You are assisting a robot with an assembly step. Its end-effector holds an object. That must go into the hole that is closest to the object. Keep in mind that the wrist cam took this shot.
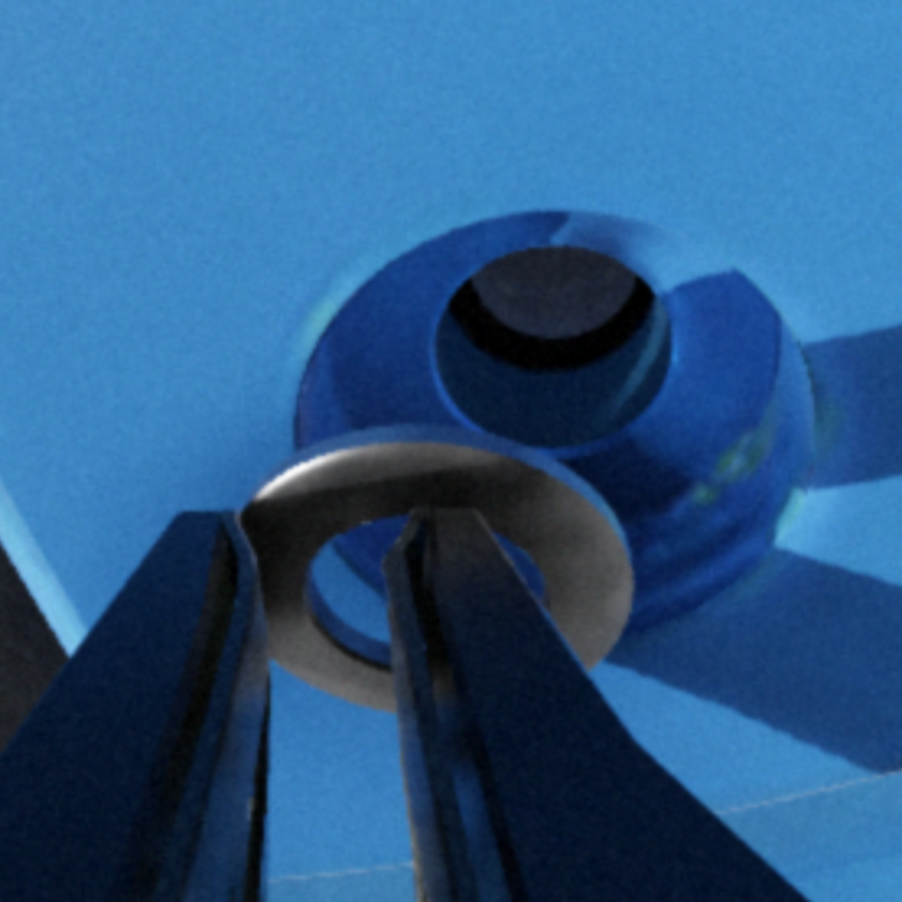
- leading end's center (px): [428, 574]
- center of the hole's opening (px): [557, 455]
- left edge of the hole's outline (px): [295, 444]
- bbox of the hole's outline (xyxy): [297, 213, 812, 647]
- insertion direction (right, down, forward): [0.12, -0.44, 0.89]
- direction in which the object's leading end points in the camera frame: [0.12, -0.55, 0.82]
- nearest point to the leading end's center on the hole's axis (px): [559, 514]
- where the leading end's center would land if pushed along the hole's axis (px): [435, 513]

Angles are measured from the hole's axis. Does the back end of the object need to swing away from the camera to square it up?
No

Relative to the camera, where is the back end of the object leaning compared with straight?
Away from the camera

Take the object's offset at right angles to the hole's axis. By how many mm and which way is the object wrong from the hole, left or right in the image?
9.3 mm left

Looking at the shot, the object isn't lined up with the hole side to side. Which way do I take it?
Right

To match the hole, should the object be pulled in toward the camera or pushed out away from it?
Pulled in

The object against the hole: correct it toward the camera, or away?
toward the camera
